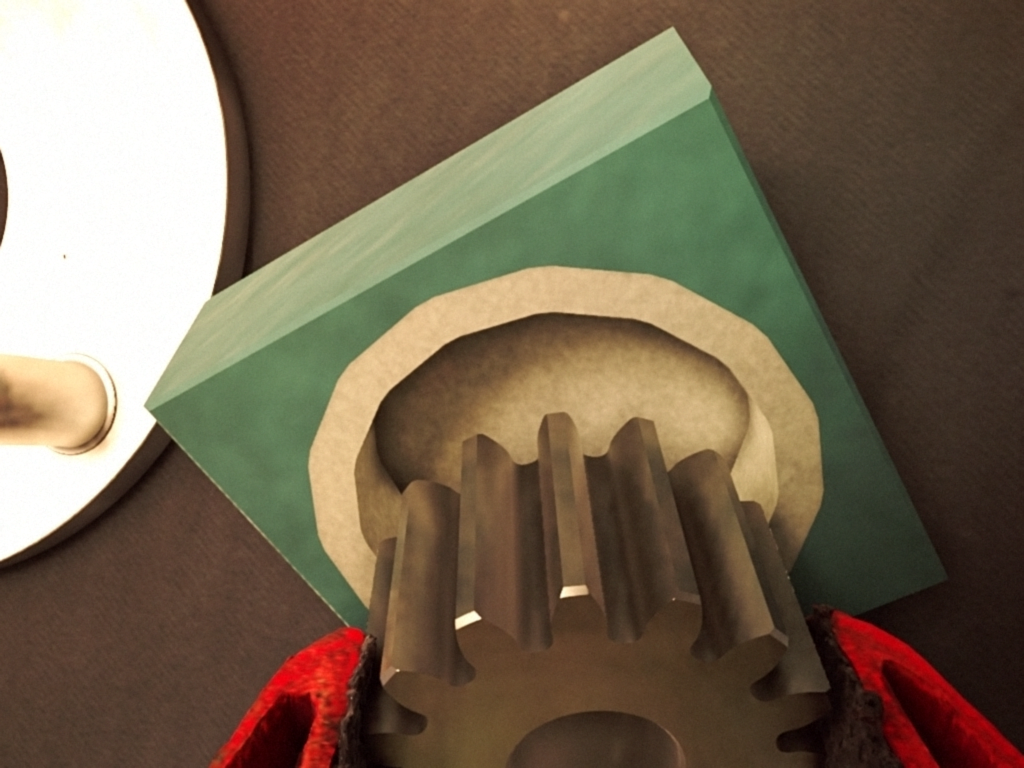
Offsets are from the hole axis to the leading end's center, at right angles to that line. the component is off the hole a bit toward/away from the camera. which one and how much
away, 5.9 mm

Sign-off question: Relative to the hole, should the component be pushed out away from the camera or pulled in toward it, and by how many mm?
In toward the camera, 5.9 mm
